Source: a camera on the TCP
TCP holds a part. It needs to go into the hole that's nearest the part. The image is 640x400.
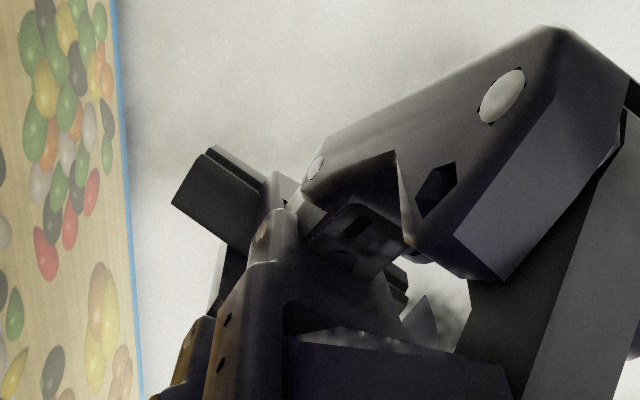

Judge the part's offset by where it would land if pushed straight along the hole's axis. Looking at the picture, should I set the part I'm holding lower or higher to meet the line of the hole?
lower

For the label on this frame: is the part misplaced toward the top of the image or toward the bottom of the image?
Top

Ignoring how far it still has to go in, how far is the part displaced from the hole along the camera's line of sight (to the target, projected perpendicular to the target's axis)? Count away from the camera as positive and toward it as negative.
+10.7 mm

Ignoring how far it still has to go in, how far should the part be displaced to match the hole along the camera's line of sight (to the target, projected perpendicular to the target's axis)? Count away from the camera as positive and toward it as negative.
-10.7 mm

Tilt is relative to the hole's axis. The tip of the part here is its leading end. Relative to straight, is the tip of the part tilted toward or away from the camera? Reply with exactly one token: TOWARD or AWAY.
TOWARD

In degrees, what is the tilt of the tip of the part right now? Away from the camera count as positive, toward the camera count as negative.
-7°

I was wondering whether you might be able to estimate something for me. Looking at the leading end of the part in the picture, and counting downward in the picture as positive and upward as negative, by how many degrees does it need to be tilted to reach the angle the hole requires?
-3°

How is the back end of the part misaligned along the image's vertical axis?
Tilted up

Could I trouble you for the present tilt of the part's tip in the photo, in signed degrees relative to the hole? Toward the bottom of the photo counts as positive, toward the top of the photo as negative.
+3°
